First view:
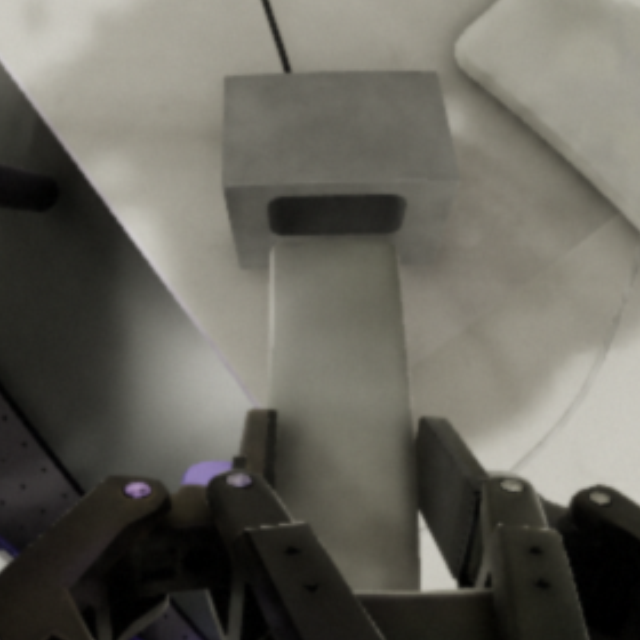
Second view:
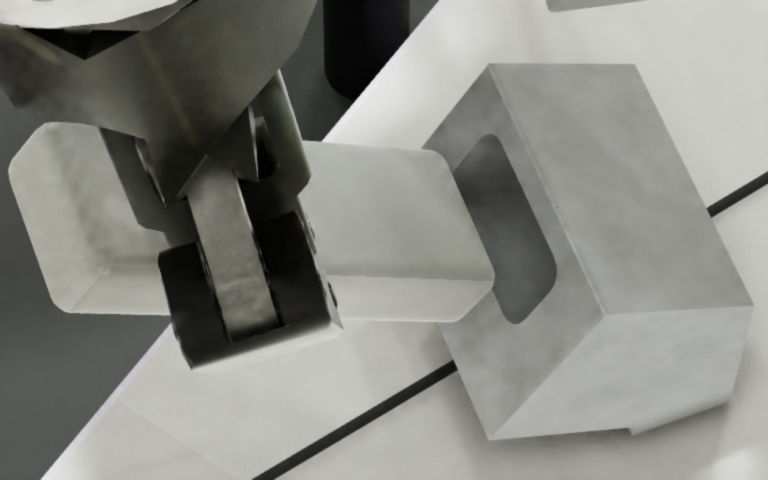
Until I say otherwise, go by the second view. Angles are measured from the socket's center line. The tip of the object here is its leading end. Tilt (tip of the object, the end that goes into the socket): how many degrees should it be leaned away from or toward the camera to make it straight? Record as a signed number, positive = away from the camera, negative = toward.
-5°
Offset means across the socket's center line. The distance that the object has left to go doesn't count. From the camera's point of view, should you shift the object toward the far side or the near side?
The near side
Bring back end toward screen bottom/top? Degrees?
Toward screen bottom, 4°
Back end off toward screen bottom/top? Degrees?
Toward screen top, 4°
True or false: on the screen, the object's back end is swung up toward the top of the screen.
True
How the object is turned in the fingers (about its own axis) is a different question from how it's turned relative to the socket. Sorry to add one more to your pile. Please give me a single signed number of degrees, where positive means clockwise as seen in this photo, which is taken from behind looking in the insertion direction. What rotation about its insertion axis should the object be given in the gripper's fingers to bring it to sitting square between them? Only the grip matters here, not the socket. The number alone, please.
7
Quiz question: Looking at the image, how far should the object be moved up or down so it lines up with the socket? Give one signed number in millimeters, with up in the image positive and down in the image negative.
+1.4 mm
